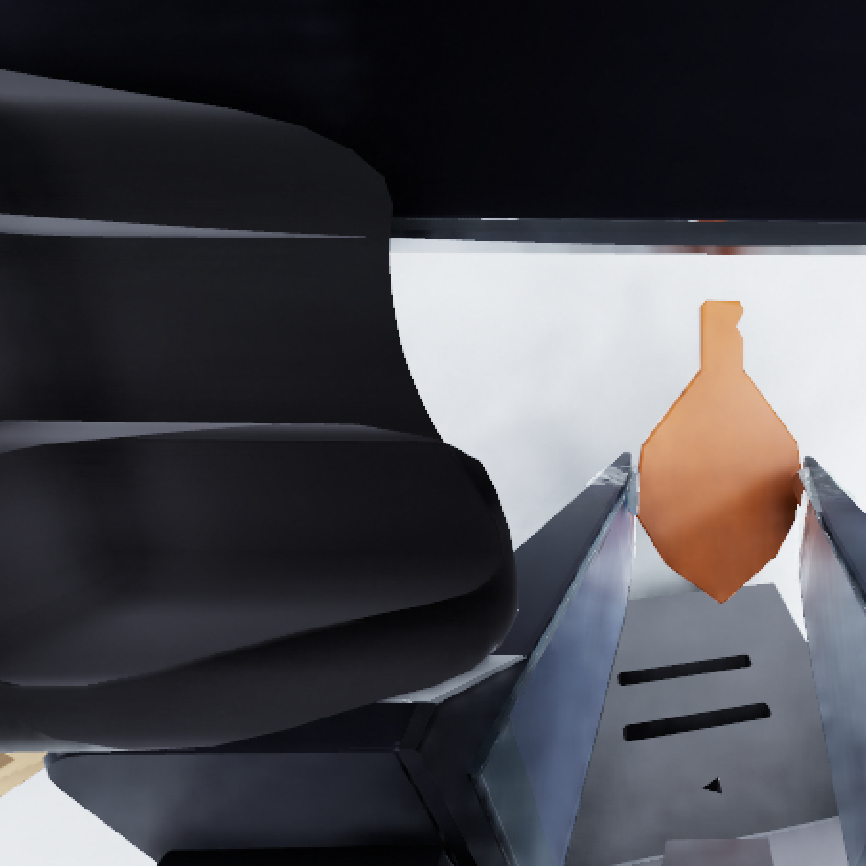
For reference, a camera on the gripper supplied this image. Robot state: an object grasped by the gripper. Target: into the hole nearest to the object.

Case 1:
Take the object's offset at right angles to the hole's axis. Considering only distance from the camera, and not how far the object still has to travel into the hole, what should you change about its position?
Move it closer to the camera
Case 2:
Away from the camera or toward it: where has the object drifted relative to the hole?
Away from it
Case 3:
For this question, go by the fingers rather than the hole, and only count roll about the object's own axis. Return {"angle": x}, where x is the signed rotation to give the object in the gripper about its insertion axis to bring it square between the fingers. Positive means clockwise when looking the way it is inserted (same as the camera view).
{"angle": 12}
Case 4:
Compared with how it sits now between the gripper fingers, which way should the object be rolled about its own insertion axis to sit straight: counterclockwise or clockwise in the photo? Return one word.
clockwise
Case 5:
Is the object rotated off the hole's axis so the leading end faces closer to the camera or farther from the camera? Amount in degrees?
12° closer
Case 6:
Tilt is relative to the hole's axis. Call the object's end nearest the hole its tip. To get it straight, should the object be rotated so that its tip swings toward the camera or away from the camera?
Away from the camera
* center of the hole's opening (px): (698, 721)
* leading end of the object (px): (721, 600)
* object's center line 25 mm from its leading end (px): (721, 477)
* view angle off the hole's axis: 46°
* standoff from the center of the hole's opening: 30 mm
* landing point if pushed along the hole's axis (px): (719, 715)
